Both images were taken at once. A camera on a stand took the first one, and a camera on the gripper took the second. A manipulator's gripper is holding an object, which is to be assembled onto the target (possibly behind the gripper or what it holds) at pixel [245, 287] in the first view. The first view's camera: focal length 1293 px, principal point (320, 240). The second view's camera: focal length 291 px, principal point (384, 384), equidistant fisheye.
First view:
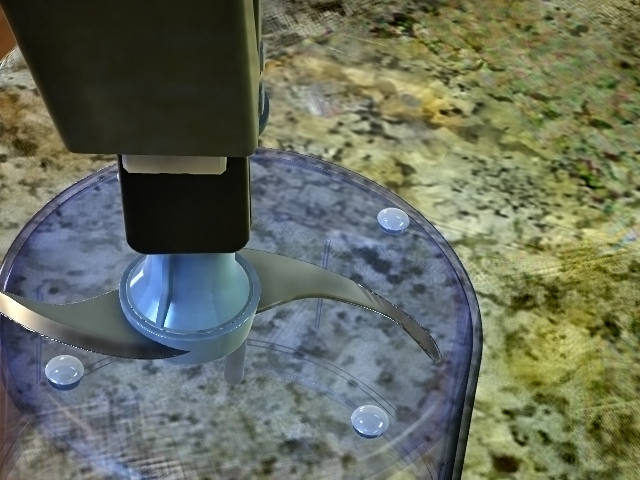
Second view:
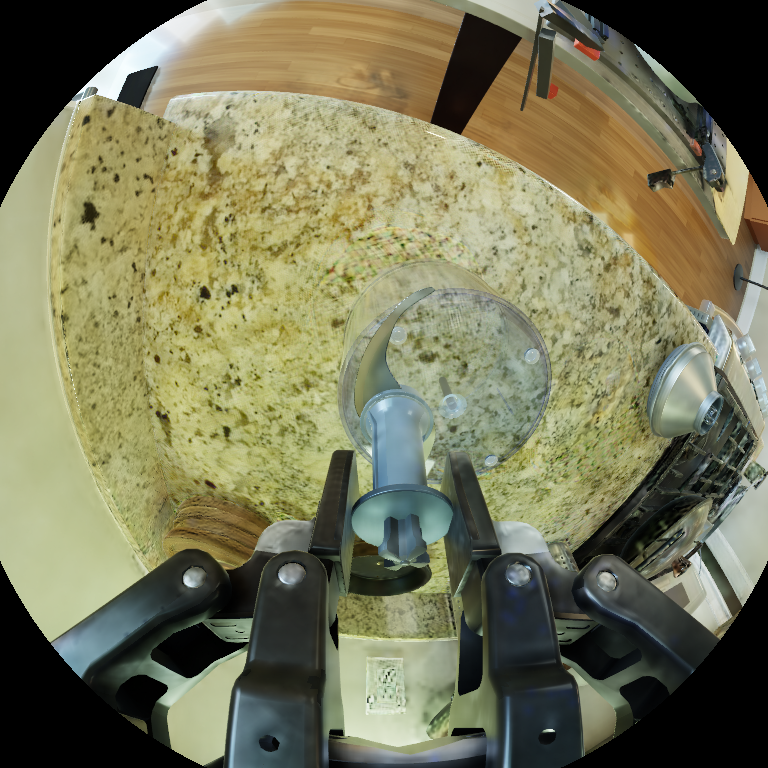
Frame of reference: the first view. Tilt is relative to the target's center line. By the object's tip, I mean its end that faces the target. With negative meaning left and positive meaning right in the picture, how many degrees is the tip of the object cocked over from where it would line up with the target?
2°
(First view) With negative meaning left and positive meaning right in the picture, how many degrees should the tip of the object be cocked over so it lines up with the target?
-2°
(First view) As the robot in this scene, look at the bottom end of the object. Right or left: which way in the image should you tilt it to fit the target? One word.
left
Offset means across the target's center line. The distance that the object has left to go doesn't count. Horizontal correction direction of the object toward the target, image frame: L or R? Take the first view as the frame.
R
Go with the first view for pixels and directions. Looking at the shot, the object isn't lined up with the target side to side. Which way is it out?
Left
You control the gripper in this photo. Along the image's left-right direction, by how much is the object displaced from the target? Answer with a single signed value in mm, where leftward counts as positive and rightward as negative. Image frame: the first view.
+11.8 mm
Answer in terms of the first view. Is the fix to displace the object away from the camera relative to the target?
Yes
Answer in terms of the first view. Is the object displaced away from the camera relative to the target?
No
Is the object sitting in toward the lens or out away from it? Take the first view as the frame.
in
